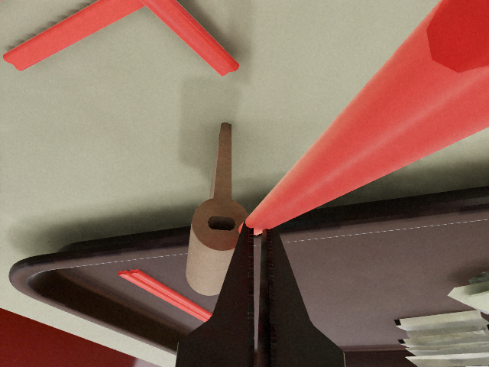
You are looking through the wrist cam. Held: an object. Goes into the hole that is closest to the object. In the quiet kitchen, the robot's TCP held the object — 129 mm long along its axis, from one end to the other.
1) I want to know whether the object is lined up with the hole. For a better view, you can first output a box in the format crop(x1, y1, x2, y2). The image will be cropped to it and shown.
crop(180, 170, 300, 290)
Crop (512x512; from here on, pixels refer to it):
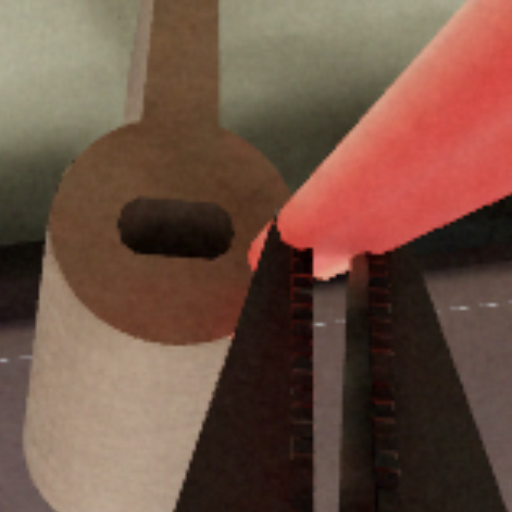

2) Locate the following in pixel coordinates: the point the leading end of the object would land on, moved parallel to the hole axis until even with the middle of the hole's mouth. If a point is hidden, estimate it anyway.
[292, 266]

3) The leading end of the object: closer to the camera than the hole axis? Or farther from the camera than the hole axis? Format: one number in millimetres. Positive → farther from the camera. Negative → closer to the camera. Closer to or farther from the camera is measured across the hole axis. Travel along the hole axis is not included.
-0.2

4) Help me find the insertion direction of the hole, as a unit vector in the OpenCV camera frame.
[-0.14, 0.48, 0.86]

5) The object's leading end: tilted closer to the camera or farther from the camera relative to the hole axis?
Farther

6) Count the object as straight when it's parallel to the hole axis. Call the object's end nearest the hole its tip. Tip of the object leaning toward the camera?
No

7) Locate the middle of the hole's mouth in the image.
[176, 228]

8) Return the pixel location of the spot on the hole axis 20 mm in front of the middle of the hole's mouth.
[209, 91]

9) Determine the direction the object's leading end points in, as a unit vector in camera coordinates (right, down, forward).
[-0.06, 0.15, 0.99]

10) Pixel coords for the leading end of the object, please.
[295, 257]

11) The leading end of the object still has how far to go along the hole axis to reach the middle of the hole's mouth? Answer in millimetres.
1.5 mm

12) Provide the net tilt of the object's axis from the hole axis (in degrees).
21°
